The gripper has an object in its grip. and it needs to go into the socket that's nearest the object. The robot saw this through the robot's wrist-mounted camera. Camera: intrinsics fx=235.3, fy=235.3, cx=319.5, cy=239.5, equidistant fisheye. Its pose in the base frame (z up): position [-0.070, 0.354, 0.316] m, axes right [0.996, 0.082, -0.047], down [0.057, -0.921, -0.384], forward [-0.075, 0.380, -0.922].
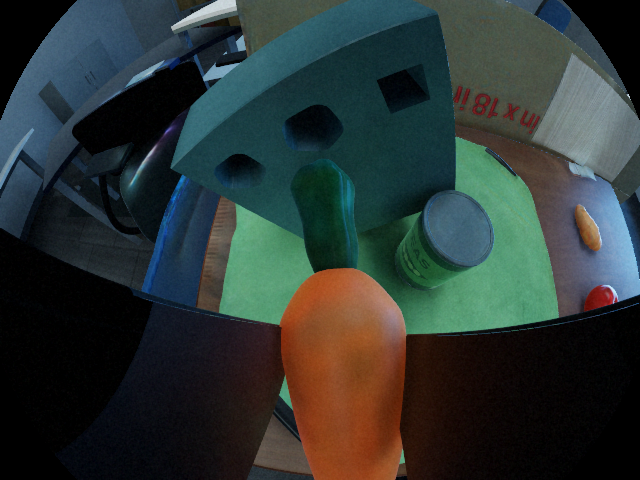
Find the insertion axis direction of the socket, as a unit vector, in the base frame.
[-0.23, 0.97, 0.00]

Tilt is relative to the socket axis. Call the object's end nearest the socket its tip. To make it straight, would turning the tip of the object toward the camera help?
No

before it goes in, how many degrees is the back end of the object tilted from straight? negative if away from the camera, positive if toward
-4°

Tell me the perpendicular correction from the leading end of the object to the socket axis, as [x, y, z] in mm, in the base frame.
[0.7, 0.2, 0.2]

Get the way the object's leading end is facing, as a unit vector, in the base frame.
[-0.20, 0.98, 0.07]

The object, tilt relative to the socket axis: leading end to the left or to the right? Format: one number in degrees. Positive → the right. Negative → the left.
2

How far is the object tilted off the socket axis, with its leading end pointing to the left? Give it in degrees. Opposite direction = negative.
-2

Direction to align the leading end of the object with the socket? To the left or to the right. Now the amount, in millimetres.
Right, 0.8 mm
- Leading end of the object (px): [318, 168]
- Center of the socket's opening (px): [313, 130]
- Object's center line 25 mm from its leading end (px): [331, 252]
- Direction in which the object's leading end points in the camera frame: [-0.13, -0.94, 0.32]
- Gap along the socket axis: 16.9 mm
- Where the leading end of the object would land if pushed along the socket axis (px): [311, 131]
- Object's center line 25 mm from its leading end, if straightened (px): [333, 249]
